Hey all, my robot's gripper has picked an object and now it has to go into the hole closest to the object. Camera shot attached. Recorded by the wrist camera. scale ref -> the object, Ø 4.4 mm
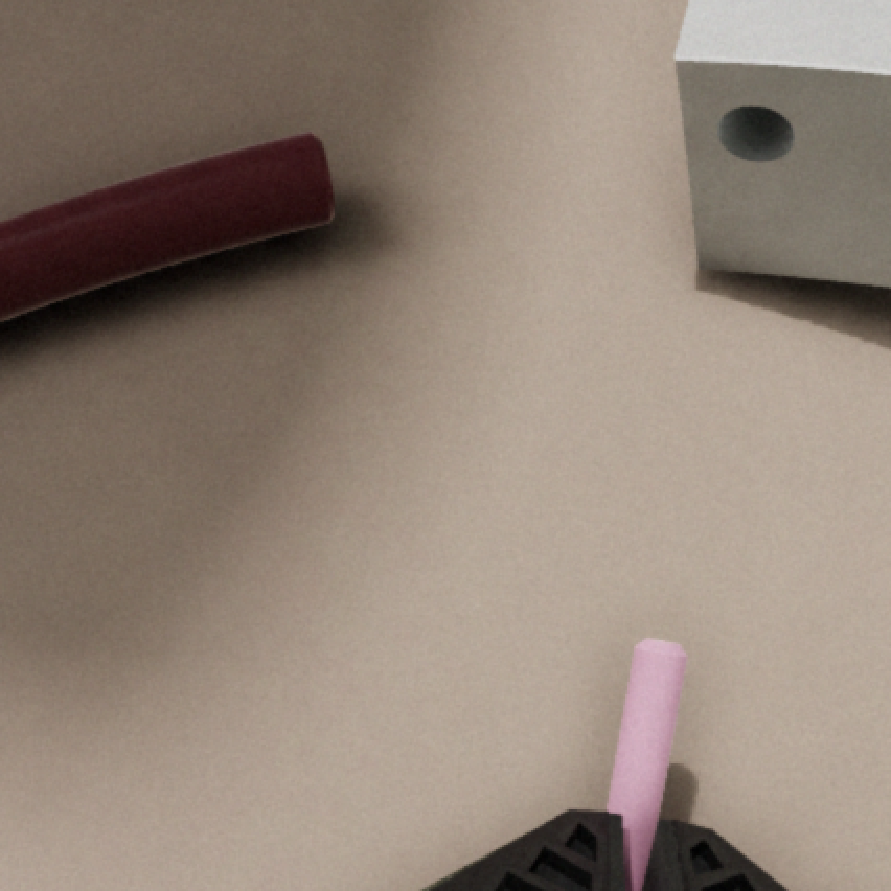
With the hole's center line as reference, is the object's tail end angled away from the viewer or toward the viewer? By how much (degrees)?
26.9° away

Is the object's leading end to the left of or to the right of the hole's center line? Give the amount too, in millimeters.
0 mm

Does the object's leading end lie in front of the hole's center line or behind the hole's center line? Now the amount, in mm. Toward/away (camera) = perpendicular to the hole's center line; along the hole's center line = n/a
1 mm behind
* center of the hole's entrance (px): (755, 134)
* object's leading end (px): (663, 641)
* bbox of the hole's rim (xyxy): [717, 105, 794, 162]
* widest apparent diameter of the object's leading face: 54 px
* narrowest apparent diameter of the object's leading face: 4 px
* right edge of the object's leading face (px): (689, 646)
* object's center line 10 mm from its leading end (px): (642, 761)
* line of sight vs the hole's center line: 39.7°
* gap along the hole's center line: 62 mm
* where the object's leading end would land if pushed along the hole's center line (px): (751, 137)
